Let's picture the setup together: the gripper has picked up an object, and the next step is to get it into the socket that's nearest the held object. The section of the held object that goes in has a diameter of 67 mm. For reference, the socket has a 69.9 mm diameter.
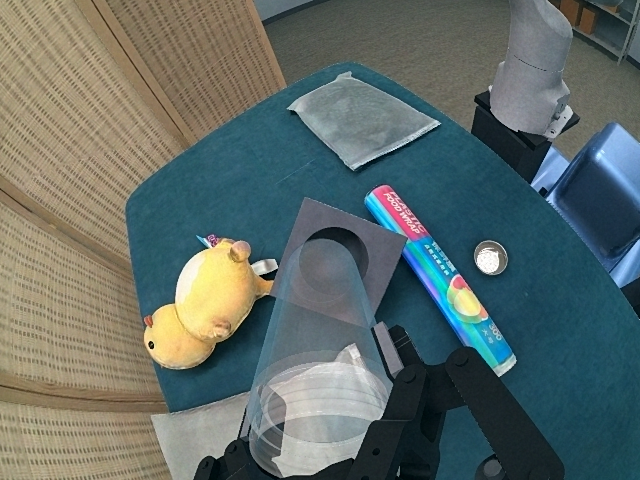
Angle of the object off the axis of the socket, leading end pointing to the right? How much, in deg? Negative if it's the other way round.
0

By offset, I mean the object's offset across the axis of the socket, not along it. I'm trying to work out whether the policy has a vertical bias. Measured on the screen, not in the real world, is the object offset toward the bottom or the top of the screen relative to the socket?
Bottom

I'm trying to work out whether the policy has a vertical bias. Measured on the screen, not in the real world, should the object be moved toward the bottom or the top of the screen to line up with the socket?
Top

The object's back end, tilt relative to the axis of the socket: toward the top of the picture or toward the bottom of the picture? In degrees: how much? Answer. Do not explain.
down, 7 degrees

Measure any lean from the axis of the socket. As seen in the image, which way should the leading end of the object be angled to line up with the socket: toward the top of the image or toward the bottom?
bottom

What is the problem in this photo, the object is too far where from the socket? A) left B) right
A

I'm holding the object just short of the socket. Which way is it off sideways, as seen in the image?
Left.

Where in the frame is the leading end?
(321, 271)

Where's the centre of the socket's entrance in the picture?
(334, 261)

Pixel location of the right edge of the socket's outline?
(368, 261)

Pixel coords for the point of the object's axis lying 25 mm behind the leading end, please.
(321, 282)

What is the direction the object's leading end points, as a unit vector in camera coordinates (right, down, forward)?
[-0.01, -0.27, 0.96]

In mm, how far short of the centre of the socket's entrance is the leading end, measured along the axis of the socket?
Unclear from nearly end-on: about 0 to 26 mm. A side view would settle it.

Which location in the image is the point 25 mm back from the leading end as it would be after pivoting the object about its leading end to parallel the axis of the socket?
(321, 279)

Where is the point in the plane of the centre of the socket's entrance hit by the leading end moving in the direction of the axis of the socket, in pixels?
(320, 267)

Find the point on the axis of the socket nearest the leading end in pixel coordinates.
(335, 265)

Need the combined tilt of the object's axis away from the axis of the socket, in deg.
7 degrees
